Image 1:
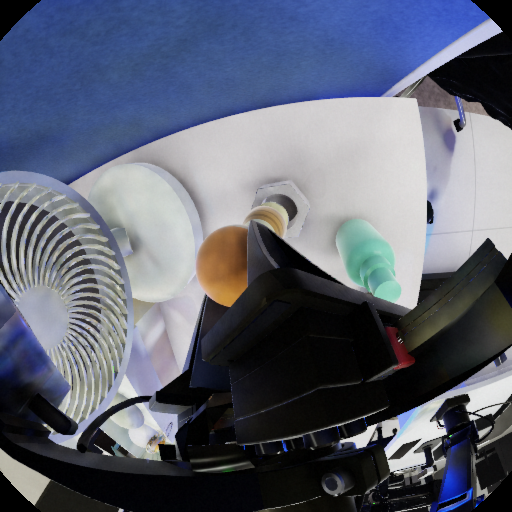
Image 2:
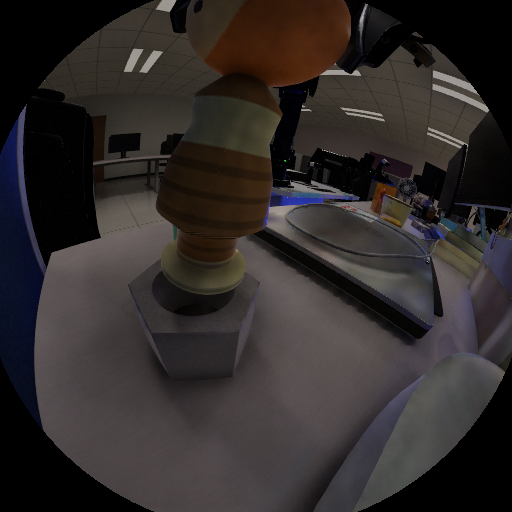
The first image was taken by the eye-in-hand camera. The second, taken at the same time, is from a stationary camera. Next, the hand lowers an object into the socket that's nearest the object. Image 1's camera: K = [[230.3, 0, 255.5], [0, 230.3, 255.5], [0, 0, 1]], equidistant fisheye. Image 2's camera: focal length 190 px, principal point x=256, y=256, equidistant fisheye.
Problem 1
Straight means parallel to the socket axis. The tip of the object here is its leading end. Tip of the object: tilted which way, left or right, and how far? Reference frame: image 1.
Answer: 5.7° to the right

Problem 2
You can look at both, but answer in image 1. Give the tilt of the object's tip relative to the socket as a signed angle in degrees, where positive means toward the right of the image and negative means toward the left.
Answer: +5.7°

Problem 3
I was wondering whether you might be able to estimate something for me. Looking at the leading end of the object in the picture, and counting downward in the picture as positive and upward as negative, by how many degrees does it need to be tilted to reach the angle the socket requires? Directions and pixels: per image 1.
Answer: +4.4°

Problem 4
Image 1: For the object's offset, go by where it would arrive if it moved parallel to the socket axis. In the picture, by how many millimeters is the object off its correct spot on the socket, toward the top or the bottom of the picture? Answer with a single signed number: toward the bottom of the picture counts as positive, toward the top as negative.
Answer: +3 mm

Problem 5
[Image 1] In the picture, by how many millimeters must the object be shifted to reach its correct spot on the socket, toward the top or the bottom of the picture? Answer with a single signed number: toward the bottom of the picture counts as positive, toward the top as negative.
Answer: -3 mm

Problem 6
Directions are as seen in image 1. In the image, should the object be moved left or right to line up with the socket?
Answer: Right

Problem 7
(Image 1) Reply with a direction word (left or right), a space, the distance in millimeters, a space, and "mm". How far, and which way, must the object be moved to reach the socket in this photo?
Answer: right 5 mm

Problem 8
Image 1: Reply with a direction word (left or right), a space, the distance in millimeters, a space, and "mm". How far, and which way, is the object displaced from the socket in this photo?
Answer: left 5 mm
